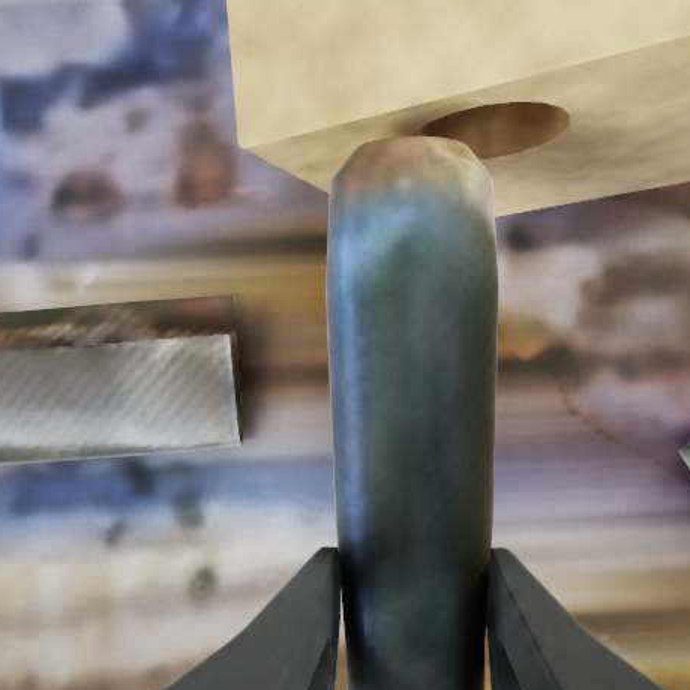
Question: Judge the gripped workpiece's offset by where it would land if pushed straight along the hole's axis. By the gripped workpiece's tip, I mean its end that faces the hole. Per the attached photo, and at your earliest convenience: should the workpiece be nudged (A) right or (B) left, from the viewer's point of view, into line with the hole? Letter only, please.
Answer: A
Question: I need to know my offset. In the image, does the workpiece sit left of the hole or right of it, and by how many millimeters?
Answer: Left of it, 13.5 mm
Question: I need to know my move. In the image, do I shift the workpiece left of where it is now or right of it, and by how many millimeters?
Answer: Right of it, 13.5 mm
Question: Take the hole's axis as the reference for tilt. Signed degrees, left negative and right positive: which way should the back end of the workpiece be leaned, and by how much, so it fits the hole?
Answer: +5°
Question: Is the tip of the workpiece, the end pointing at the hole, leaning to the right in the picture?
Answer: Yes
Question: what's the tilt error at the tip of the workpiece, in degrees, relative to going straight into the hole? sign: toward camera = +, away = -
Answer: +5°
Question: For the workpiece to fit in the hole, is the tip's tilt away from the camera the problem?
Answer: No
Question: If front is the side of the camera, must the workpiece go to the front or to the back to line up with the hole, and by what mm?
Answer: To the back, 13.9 mm.
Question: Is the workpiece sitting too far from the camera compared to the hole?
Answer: No
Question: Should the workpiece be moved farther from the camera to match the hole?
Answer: Yes
